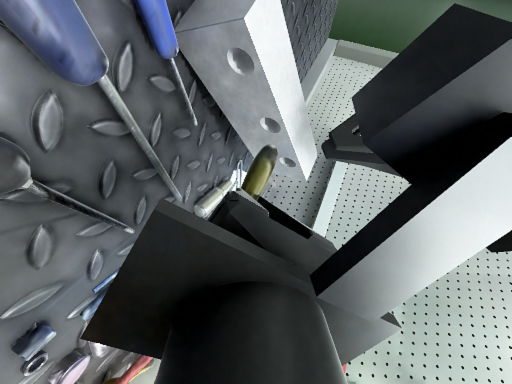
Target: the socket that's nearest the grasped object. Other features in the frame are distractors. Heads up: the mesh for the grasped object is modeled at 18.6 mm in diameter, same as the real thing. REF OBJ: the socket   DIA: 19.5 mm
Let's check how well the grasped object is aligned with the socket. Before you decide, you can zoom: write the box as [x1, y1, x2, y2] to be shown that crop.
[170, 90, 310, 230]
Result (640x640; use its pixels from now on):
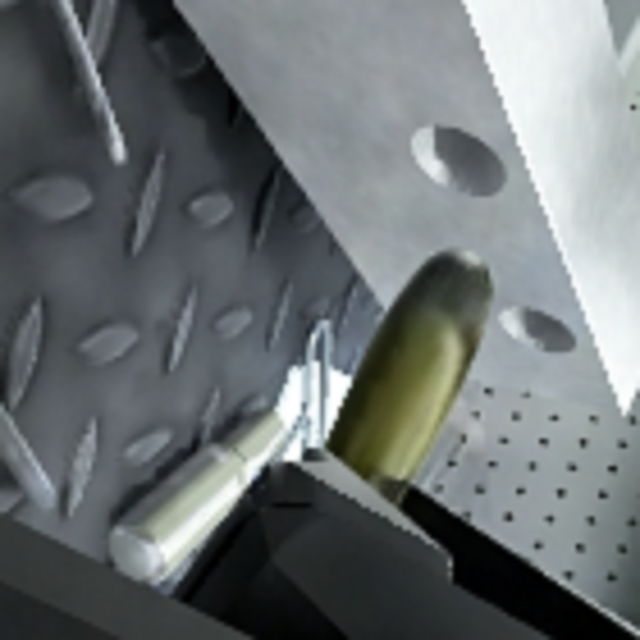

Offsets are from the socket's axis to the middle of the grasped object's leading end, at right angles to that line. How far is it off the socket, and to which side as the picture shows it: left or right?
9.6 mm to the right
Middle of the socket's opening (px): [458, 162]
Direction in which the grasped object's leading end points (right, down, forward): [0.41, -0.87, 0.29]
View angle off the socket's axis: 58°
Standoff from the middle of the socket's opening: 16.9 mm
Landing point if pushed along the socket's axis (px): [499, 192]
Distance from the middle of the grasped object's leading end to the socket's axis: 10.0 mm
